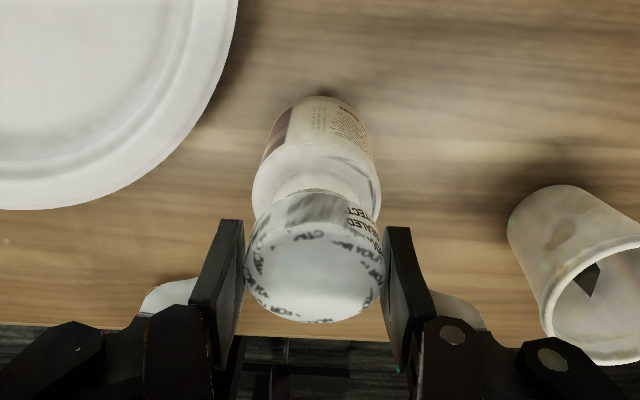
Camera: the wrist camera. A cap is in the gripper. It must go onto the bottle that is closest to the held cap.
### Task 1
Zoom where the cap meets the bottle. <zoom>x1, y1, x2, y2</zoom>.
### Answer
<zoom>270, 150, 450, 330</zoom>
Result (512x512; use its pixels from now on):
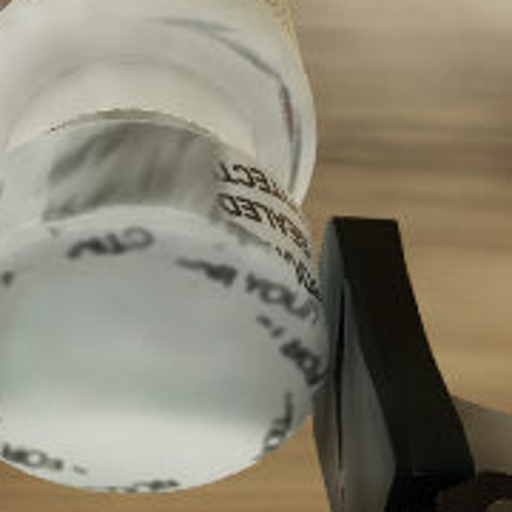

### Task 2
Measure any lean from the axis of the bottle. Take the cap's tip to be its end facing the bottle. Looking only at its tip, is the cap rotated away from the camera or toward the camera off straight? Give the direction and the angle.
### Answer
Toward the camera, 9°
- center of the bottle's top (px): (128, 235)
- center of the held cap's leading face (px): (129, 257)
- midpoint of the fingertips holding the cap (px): (128, 272)
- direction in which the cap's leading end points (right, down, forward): [0.02, -0.59, 0.80]
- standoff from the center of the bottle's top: 4.1 mm
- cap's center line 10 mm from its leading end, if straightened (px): (126, 311)
